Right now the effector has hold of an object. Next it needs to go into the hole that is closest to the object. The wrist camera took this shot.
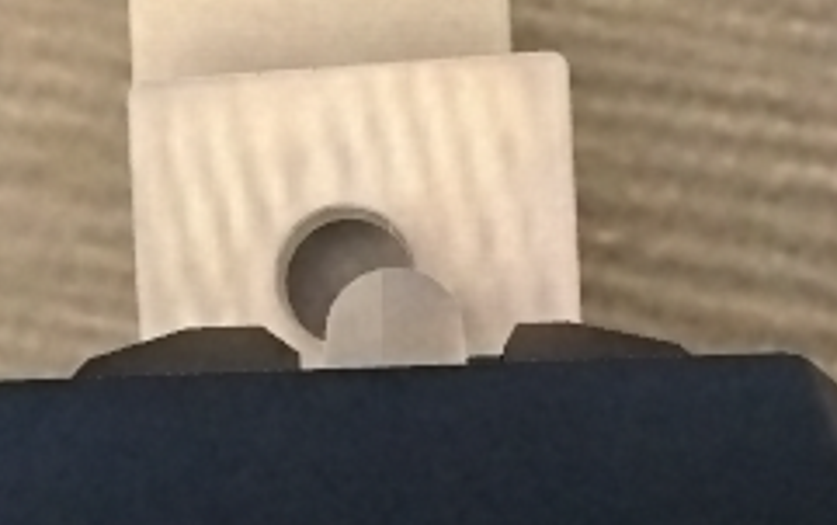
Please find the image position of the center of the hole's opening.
[346, 275]
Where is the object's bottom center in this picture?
[394, 330]
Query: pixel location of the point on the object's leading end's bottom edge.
[394, 393]
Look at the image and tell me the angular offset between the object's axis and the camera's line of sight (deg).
20.9
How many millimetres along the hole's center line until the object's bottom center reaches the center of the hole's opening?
Can't tell exactly when looking along the axis: about 0 to 6 mm. A look from the side would help.
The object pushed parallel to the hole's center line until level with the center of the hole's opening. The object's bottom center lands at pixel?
[395, 331]
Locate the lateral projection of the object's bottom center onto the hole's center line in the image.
[344, 273]
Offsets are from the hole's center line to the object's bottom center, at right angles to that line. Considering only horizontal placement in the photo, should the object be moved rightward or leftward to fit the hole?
It should be moved leftward.
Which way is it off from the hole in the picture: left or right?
Right
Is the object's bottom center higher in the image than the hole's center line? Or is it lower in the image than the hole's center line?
lower
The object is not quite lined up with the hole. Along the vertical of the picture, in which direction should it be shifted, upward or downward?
Upward
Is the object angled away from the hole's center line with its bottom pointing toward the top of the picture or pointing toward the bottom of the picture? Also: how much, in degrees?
21.9° up
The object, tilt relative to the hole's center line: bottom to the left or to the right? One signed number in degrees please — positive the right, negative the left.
-0.2
